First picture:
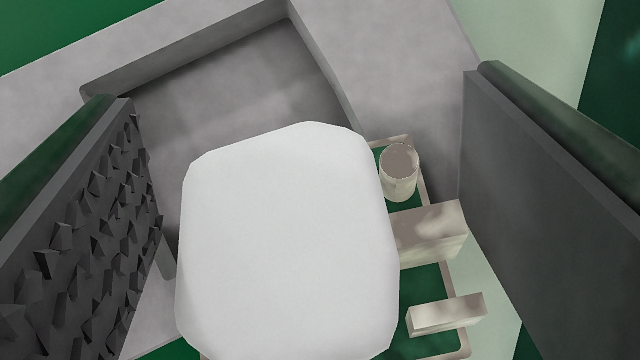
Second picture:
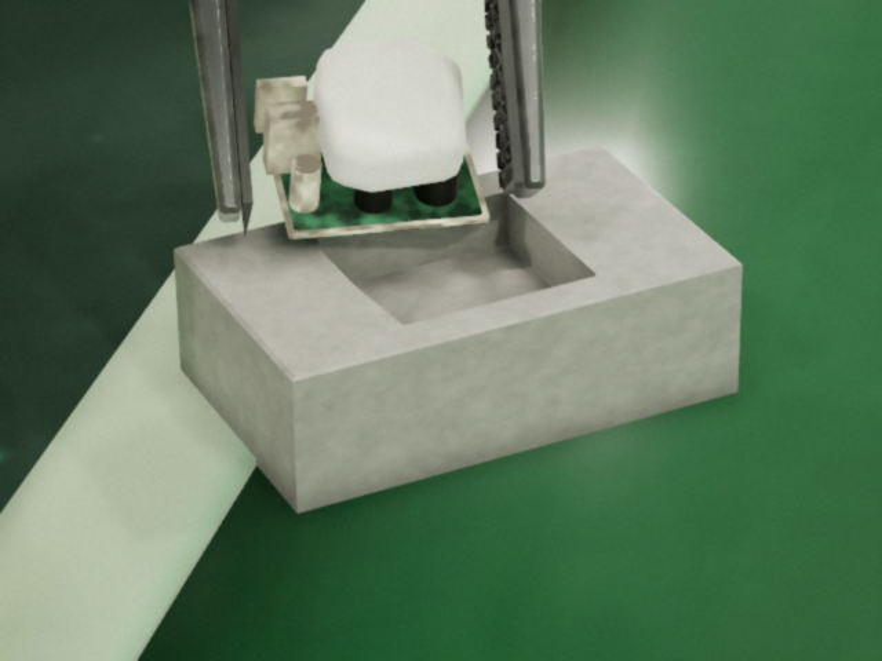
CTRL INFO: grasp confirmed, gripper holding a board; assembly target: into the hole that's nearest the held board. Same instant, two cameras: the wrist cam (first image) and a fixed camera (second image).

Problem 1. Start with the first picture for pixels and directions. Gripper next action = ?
Tilt the board's top 5.3 degrees to the right and 15.8 degrees toward the bottom of the picture, pivoting on its bottom. Twist it 14.0 degrees anticlockwise, as seen from its top. Shift the board 17 mm to the left and 24 mm toward the top of the picture. Then push it straight in.

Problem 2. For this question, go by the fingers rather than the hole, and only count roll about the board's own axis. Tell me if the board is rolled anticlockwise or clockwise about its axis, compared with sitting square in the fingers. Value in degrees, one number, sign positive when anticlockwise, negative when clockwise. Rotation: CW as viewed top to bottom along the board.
5.6
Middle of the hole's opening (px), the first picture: (230, 131)
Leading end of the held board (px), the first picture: (320, 263)
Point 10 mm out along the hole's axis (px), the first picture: (219, 120)
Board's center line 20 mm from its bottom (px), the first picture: (306, 230)
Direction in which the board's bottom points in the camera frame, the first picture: [0.10, 0.36, 0.93]
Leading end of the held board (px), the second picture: (368, 168)
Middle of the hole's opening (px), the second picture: (452, 257)
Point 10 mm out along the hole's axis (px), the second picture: (451, 213)
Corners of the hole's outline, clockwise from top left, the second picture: (310, 239), (505, 191), (597, 275), (395, 327)
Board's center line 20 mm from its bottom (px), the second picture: (375, 95)
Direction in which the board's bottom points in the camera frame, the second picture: [-0.08, 0.69, 0.72]
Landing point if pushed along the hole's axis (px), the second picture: (369, 202)
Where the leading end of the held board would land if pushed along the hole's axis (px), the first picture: (321, 261)
